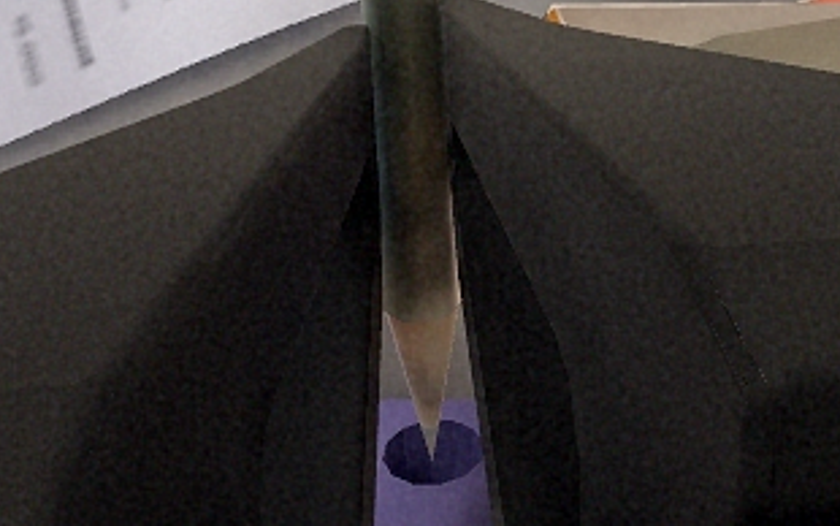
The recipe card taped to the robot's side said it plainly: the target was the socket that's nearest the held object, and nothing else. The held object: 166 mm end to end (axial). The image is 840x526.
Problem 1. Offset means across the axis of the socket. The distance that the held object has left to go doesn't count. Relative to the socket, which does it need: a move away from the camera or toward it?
away

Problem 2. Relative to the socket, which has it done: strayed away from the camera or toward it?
toward

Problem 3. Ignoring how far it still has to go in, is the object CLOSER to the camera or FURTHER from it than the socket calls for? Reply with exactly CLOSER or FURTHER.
CLOSER
